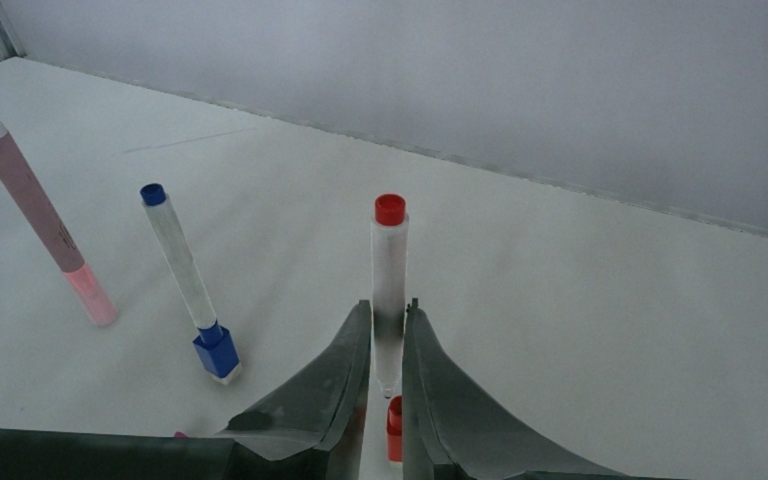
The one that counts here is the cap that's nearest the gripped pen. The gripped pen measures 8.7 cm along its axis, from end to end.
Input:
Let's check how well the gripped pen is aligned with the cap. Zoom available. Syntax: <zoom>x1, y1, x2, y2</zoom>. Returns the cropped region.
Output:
<zoom>330, 340, 430, 440</zoom>
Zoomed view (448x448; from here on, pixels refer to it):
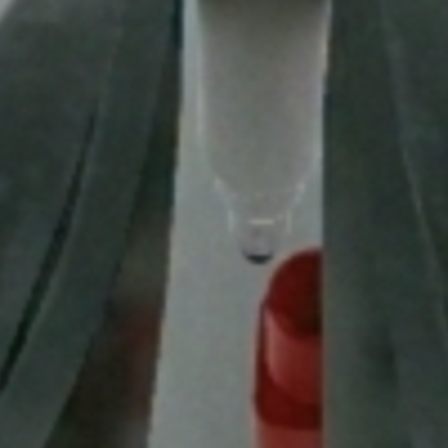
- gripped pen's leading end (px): [259, 253]
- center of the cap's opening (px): [320, 294]
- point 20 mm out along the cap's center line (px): [322, 161]
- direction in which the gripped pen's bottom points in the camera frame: [0.00, 0.75, 0.66]
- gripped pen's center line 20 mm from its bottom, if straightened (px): [256, 109]
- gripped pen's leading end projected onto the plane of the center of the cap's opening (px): [260, 317]
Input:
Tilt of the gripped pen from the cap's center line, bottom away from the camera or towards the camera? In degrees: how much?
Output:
0 degrees
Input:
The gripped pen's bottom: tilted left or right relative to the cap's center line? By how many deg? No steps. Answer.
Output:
1 degree left
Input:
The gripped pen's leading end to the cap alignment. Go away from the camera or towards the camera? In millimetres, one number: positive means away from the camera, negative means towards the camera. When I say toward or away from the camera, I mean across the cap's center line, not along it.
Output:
2.1
